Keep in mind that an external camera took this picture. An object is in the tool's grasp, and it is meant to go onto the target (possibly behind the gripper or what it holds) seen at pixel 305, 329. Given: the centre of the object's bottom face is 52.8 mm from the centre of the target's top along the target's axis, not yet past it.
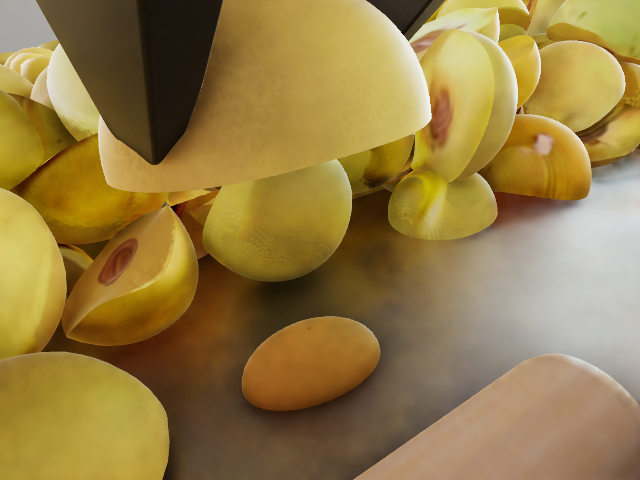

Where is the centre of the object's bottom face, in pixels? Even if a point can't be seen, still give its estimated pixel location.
(276, 137)
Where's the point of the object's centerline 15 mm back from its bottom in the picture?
(259, 63)
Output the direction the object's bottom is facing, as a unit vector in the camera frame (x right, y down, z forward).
[0.17, 0.87, 0.46]
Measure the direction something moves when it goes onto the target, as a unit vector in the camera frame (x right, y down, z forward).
[0.15, 0.91, 0.39]
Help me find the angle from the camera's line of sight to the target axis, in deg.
54
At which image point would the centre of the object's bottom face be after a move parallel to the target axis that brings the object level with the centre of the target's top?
(313, 328)
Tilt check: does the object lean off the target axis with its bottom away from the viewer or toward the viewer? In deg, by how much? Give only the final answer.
4° away
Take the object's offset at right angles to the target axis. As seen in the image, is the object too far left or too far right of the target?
Too far right
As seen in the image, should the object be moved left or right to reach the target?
Left
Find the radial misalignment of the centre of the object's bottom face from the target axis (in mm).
2
